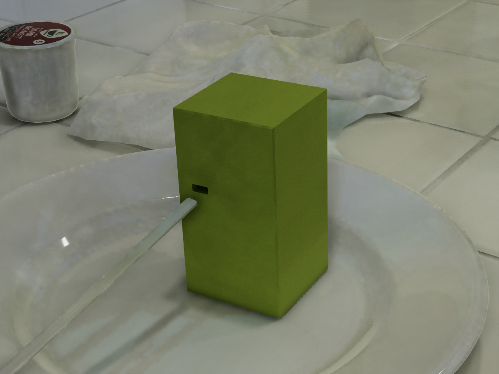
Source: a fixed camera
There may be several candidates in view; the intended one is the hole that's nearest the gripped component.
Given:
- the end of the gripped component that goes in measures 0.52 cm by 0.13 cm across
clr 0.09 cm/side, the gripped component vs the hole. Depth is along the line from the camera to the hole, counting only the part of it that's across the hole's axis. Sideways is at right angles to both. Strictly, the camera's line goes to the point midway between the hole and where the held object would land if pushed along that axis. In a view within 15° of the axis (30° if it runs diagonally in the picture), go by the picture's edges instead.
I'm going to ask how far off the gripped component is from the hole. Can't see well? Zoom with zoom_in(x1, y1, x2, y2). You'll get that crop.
zoom_in(130, 160, 230, 260)
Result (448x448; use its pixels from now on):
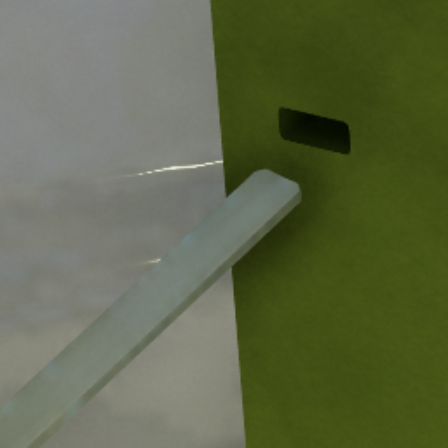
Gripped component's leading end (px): [282, 181]
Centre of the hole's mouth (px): [314, 130]
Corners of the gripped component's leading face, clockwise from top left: [259, 165], [304, 186], [306, 198], [261, 176]
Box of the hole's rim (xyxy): [277, 105, 351, 156]
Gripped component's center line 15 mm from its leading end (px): [162, 292]
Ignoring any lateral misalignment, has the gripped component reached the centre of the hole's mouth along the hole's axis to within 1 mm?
No
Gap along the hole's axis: 4 mm
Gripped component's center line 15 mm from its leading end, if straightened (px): [177, 261]
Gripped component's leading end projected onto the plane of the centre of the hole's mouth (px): [310, 161]
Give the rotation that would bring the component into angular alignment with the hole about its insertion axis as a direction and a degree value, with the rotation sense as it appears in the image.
anticlockwise 6 deg
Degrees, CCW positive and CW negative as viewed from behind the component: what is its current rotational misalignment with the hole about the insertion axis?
-6°
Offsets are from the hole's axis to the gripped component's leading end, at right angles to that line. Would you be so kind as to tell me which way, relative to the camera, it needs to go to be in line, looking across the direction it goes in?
Toward the camera
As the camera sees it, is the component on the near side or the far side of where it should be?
the far side
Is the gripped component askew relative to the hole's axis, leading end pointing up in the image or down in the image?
Up
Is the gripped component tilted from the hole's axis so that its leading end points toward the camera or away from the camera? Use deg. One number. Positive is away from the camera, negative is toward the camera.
-16
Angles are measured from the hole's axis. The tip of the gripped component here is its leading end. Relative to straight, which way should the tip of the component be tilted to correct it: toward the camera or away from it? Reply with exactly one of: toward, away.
away
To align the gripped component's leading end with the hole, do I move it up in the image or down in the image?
Up
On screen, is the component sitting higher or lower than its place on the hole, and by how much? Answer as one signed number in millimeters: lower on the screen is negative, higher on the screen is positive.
-2 mm
